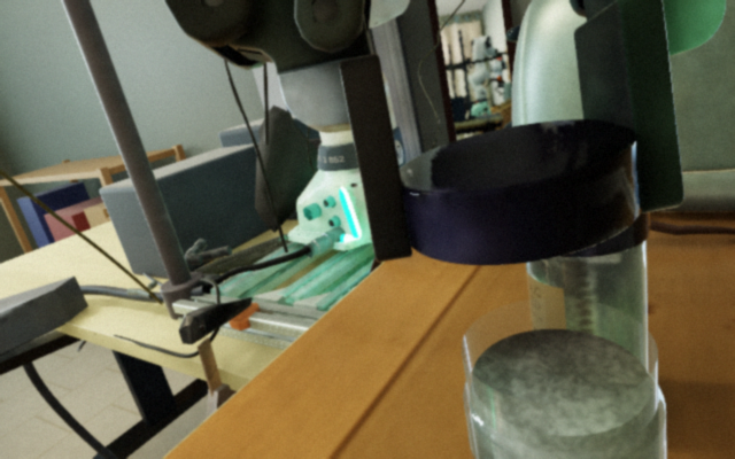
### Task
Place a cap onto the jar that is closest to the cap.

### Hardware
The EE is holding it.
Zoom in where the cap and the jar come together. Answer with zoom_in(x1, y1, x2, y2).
zoom_in(315, 39, 735, 459)
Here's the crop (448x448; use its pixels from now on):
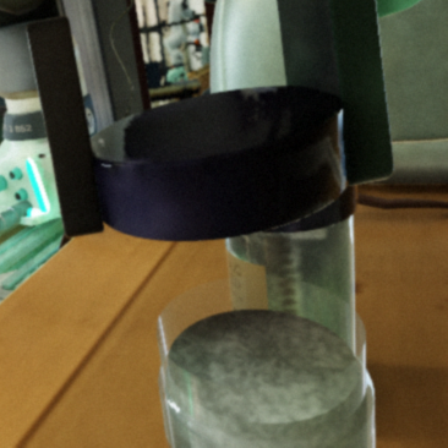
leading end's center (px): (213, 186)
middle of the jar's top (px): (256, 357)
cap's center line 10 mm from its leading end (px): (205, 135)
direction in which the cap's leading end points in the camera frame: [0.25, 0.91, 0.34]
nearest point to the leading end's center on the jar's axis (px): (241, 184)
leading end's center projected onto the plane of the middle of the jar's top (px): (232, 356)
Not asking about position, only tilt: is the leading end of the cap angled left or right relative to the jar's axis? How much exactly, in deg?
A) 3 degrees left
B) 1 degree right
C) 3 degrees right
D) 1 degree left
C
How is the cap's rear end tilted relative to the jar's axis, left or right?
left
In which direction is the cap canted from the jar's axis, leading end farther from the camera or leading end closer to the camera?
farther
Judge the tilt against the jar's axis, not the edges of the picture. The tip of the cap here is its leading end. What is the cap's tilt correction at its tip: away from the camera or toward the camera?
The tip needs 2° toward the camera.
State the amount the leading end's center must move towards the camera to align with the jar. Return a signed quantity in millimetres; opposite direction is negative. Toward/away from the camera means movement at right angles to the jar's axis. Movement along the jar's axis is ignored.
0.5
